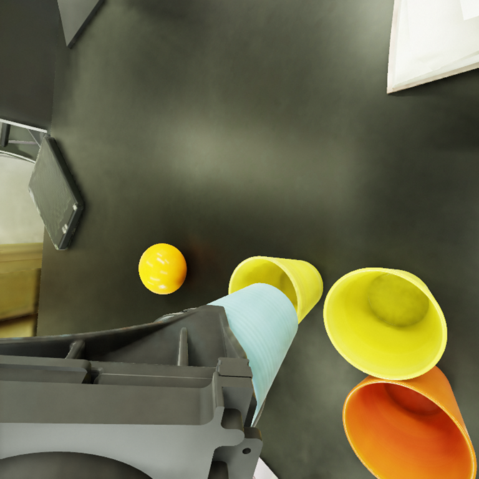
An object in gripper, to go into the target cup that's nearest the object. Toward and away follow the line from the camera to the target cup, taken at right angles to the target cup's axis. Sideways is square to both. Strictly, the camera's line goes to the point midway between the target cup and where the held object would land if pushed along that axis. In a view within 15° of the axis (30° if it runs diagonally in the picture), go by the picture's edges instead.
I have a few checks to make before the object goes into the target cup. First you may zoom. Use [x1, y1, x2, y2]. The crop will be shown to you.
[200, 270, 380, 450]
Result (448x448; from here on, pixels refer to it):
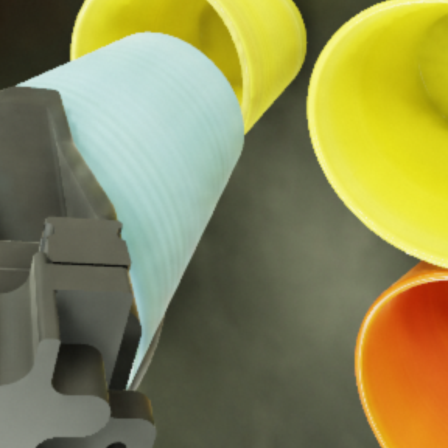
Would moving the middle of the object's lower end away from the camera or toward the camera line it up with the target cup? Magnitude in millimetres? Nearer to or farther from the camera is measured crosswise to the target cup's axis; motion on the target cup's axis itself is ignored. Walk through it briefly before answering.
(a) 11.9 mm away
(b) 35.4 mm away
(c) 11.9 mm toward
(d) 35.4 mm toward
Leading end at [170, 105], target cup at [151, 71]
Gap along the axis ≈ 13.9 mm
Pushed straight in, it lands at [191, 96]
Its miss has a component of 27.0 px toward the camera
Scale that way ≈ 2.27 px/mm
Offset = 27.0 / 2.27 = 11.9 mm
Answer: a
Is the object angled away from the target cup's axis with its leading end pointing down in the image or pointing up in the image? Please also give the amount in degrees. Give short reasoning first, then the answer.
Leading end at [170, 105]
30 mm back along its center line: [121, 153]
If it were straight, that would be at [118, 130]
The difference has a component of 23.2 px down in the image
At about 3.43 px/mm, that's 23.2 / 3.43 = 6.8 mm
Its tail end leans asin(6.8 / 30) = 13° that way, so its leading end points up in the image
Answer: up, 13°
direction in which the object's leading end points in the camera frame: [0.58, -0.28, 0.77]
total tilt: 14°
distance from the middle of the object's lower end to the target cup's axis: 17.9 mm
